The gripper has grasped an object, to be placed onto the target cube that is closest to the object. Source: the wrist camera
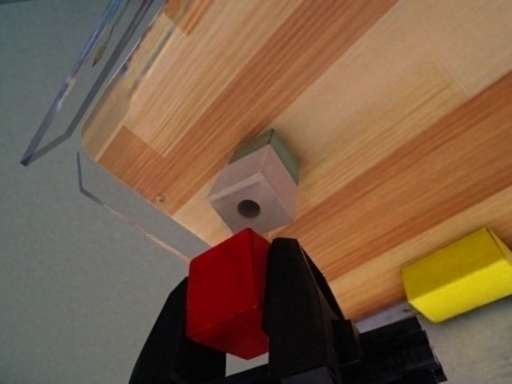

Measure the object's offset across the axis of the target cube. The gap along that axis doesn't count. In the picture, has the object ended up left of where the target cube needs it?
No

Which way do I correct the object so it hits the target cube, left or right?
left

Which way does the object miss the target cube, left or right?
right

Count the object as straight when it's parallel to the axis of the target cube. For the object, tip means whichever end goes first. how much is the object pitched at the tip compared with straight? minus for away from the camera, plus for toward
+6.6°

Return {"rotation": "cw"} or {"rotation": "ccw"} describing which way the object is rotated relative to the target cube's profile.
{"rotation": "ccw"}

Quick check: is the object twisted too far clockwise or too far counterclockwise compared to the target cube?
counterclockwise

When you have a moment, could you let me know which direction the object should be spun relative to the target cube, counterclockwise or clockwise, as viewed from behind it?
Clockwise

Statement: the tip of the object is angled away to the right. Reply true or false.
false

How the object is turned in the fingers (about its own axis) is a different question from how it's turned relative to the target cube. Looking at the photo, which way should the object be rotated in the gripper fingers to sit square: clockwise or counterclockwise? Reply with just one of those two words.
clockwise

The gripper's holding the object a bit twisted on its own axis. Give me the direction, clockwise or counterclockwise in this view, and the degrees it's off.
Counterclockwise, 5.8°
